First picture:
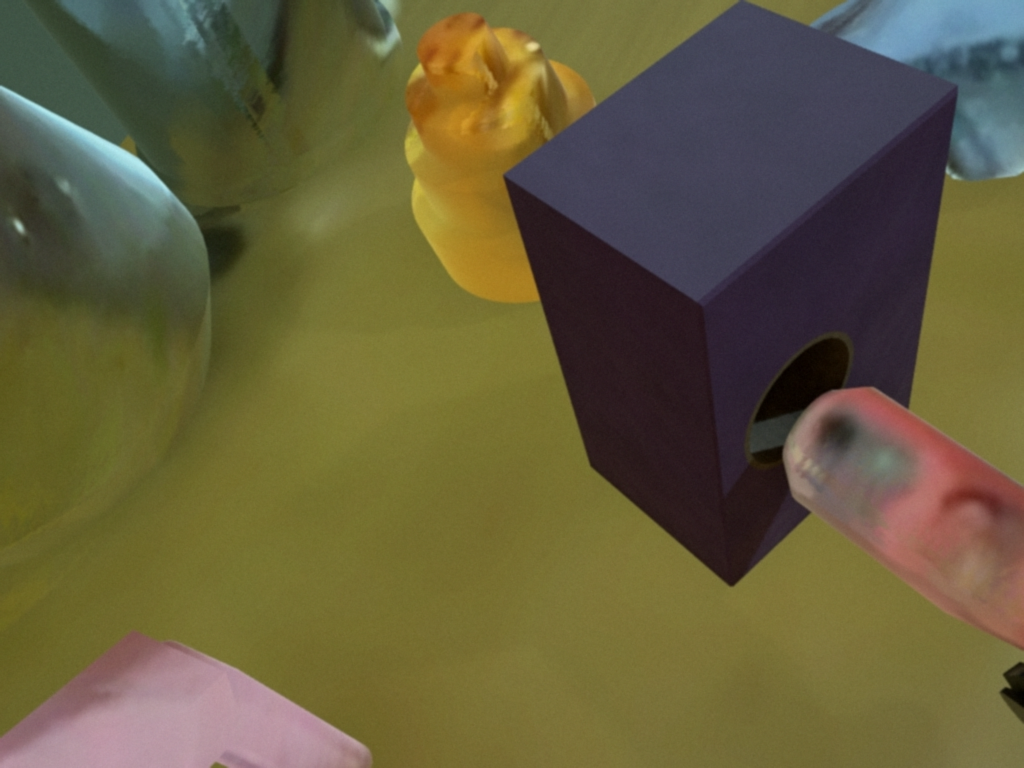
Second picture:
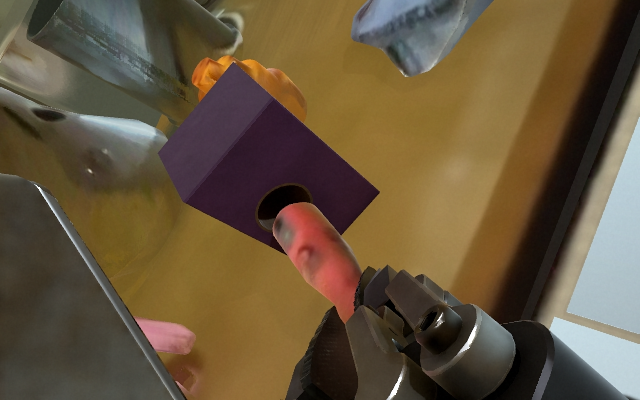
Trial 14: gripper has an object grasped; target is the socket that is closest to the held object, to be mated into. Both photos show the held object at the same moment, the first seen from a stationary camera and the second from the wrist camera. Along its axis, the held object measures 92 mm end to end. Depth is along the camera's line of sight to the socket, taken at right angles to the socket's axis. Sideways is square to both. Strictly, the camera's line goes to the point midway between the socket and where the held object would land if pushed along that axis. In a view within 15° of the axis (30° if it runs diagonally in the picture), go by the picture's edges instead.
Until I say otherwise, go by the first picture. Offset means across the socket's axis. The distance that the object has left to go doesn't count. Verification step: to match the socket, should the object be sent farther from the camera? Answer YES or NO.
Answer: NO

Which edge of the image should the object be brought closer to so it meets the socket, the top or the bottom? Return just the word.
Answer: top

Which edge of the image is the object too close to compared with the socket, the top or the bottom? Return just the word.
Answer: bottom
